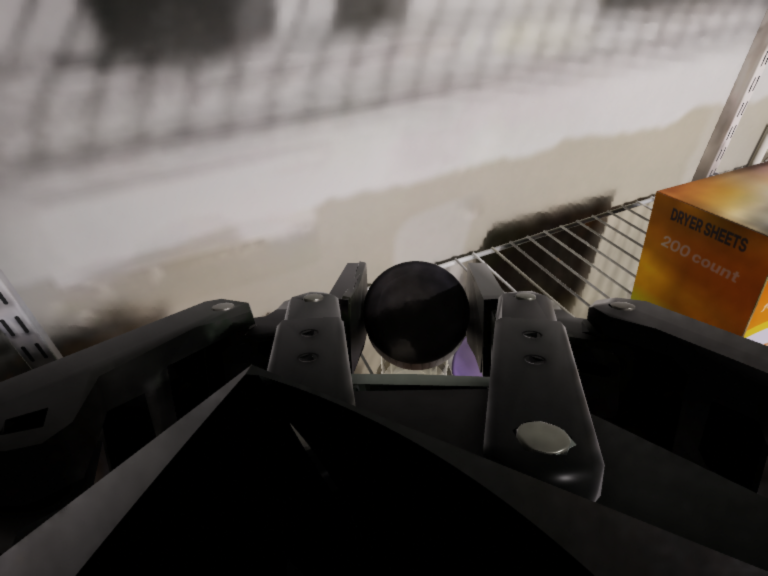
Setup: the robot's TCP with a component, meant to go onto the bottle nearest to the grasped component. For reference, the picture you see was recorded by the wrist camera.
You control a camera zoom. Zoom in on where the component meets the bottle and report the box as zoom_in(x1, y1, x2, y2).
zoom_in(270, 270, 550, 550)
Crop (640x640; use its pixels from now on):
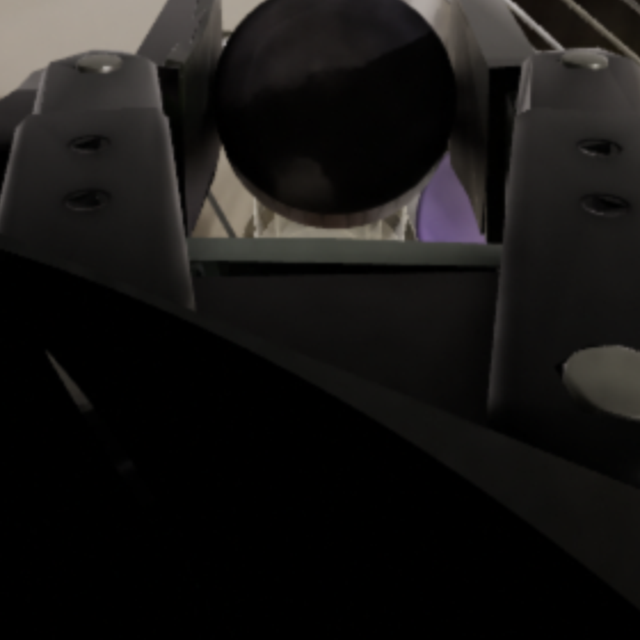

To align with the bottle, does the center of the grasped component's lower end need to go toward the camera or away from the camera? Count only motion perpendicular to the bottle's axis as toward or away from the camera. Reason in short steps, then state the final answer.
Lower end at (333, 113), bottle at (330, 194)
Gap along the axis ≈ 30.8 mm
Pushed straight on, it lands at (330, 261)
Its miss has a component of 66.8 px toward the camera
Scale that way ≈ 5.03 px/mm
Offset = 66.8 / 5.03 = 13.3 mm
Answer: away

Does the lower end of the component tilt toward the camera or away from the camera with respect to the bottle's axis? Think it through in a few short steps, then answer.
If it were straight, the component would be seen about 46° from end-on
It's seen about 14° from end-on
Its tail end leans 46 - 14 = 32° toward the camera, so its lower end points away from the camera
Answer: away
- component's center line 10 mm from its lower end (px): (333, 93)
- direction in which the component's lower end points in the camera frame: [0.06, 0.32, 0.95]
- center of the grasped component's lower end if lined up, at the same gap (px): (333, 48)
